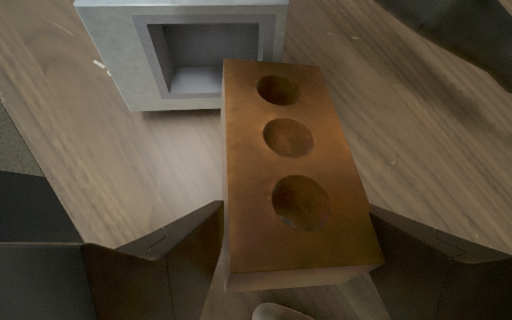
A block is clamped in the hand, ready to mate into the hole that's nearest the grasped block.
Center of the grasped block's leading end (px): [266, 90]
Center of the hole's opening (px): [211, 62]
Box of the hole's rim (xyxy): [146, 22, 264, 94]
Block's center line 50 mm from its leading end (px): [278, 164]
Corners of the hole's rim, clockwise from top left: [146, 24], [264, 22], [260, 91], [169, 94]
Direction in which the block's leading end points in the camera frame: [-0.09, -0.83, 0.56]
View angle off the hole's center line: 36°
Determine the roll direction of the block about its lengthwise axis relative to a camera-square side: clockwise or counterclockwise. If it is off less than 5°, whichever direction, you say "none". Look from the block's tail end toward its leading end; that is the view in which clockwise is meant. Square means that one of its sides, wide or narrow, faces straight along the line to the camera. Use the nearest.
Clockwise
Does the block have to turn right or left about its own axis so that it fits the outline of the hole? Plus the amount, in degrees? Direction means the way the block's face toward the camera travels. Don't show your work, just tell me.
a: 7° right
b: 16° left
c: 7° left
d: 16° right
c
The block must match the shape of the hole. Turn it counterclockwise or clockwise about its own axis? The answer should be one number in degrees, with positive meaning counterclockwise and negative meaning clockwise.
+7
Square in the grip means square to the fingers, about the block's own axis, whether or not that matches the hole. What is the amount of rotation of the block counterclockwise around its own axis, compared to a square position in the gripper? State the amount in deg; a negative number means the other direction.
-11
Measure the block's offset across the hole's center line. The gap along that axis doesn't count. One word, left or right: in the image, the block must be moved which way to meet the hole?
left
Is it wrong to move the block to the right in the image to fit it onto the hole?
Yes
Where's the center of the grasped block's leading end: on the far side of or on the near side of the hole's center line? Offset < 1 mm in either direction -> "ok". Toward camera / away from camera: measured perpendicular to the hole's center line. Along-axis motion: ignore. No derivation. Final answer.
Far side
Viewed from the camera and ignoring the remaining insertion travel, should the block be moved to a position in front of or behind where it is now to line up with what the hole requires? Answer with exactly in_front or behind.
in_front
